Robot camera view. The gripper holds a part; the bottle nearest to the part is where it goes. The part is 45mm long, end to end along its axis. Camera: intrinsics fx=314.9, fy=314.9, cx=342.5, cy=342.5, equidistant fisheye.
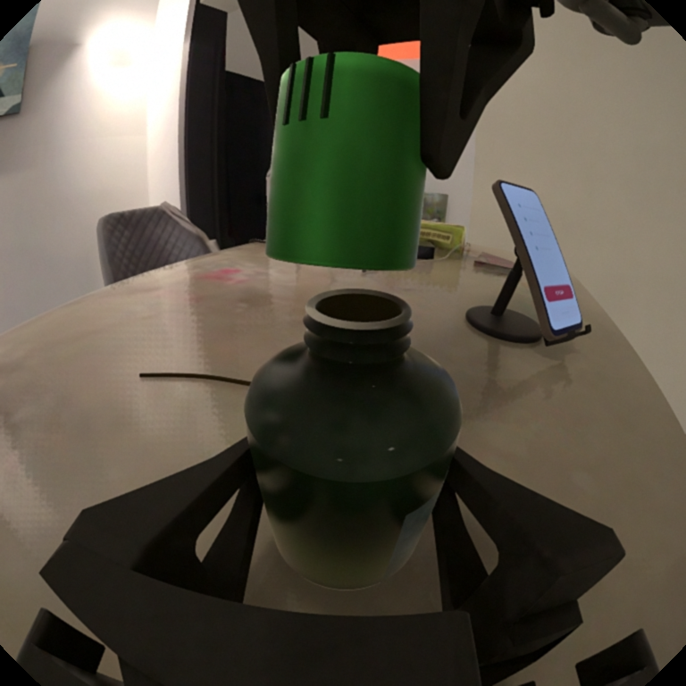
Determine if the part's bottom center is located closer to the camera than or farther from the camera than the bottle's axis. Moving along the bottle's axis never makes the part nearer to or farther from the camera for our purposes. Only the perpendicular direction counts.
Farther
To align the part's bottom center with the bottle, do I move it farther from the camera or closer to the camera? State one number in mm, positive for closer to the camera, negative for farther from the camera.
+6.6
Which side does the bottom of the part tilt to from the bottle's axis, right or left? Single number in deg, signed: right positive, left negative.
-3.3
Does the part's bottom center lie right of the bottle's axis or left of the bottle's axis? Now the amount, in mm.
Left, 4.8 mm
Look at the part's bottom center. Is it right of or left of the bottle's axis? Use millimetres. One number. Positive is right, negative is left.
-4.8
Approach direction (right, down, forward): [-0.03, 0.89, 0.46]
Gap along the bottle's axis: 9.2 mm
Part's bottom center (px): [340, 258]
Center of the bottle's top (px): [359, 303]
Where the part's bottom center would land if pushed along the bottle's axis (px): [339, 293]
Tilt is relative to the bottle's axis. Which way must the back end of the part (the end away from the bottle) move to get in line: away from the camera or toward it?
Toward it
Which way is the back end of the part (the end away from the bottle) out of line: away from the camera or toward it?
Away from the camera
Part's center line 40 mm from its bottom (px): [355, 103]
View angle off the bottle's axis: 70.0°
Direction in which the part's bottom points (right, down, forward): [-0.09, 0.93, 0.37]
